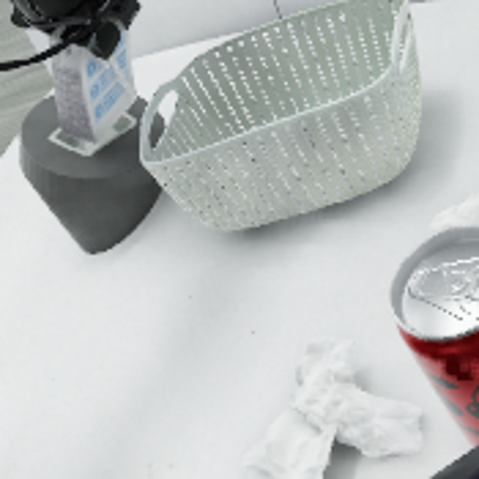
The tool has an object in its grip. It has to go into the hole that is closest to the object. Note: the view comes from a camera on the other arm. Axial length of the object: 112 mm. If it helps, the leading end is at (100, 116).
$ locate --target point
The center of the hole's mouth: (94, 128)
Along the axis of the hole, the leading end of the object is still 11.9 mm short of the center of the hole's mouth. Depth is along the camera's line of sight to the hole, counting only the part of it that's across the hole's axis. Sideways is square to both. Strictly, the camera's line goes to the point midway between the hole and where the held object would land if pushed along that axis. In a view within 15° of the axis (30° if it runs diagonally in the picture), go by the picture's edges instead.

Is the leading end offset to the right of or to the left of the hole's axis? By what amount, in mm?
Can't tell exactly from this view: probably between 3.0 mm right and 15.0 mm right. I'd look again from closer, or from another side.

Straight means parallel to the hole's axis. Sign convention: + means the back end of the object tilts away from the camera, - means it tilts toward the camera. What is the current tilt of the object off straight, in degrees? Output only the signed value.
-12

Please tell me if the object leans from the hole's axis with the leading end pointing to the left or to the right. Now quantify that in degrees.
Right, 14°

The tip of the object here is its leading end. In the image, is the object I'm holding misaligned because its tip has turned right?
Yes

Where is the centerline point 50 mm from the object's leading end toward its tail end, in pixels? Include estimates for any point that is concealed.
(94, 72)

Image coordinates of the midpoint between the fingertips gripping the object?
(94, 40)

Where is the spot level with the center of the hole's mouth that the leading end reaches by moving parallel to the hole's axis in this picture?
(98, 128)

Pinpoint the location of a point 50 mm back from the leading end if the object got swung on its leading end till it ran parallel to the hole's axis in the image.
(109, 64)
